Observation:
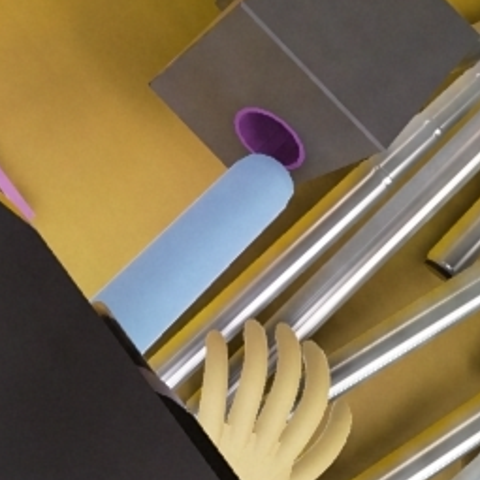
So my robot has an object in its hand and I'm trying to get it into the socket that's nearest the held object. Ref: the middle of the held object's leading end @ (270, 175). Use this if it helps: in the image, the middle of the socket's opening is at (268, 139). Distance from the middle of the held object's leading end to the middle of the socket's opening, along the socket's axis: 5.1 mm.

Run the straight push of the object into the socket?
No. Swing the object's rear end 3° to the right and 5° away from the viewer, pivoting on its leading end. Move the object 5 mm to the left and 2 mm toward the viewer. Then push it straight in.
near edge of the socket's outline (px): (281, 123)
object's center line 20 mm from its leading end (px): (207, 236)
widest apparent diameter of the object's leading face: 61 px
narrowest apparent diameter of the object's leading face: 35 px
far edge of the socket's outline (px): (256, 153)
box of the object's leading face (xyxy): [244, 150, 296, 199]
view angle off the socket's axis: 57°
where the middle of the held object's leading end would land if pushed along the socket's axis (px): (284, 158)
